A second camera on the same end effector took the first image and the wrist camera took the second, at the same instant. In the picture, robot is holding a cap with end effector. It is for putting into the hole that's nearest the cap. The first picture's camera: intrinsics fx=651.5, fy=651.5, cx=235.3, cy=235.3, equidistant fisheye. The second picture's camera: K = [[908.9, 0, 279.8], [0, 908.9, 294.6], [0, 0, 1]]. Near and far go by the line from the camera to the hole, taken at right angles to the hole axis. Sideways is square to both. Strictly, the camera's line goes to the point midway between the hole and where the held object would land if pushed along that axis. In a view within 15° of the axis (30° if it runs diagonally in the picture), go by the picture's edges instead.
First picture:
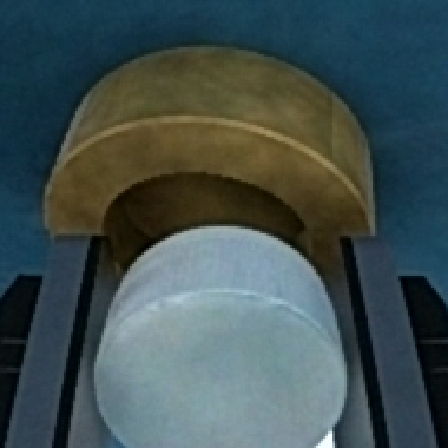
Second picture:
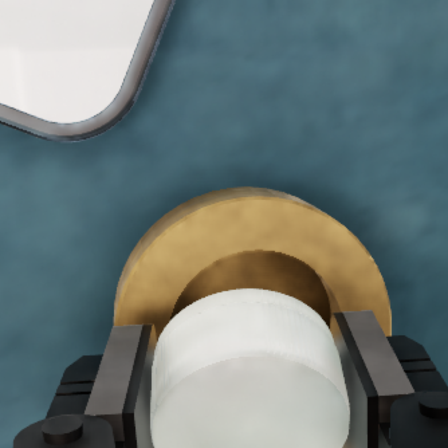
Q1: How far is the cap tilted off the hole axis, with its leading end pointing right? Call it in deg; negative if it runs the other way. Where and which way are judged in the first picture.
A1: -3

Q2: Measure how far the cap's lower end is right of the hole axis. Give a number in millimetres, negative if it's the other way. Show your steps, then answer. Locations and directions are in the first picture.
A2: Leading end at [222, 322], hole at [205, 247]
Gap along the axis ≈ 13.1 mm
Pushed straight in, it lands at [231, 249]
Its miss has a component of 25.9 px right
Scale that way ≈ 6.53 px/mm
Offset = 25.9 / 6.53 = 4.0 mm
Answer: 4.0

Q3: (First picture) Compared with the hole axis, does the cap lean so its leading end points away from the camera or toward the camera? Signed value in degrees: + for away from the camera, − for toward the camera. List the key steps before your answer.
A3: If it were straight, the cap would be seen about 59° from end-on
It's seen about 35° from end-on
Its rear end leans 59 - 35 = 24° toward the camera, so its leading end points away from the camera
Answer: 24

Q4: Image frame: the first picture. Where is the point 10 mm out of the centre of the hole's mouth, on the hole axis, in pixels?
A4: [196, 301]

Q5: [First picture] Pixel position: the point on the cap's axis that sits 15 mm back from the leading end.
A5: [220, 391]

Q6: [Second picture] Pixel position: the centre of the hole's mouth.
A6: [257, 337]

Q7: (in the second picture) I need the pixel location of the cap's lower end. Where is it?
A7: [245, 360]

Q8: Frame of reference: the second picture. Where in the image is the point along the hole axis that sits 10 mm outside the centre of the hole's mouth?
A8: [265, 353]

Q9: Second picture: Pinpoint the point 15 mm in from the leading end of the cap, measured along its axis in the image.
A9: [250, 424]

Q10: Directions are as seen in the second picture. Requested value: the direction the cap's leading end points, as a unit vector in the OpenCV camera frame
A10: [-0.09, -0.61, 0.79]

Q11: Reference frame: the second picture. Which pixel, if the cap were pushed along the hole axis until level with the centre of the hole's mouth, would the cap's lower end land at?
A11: [235, 339]
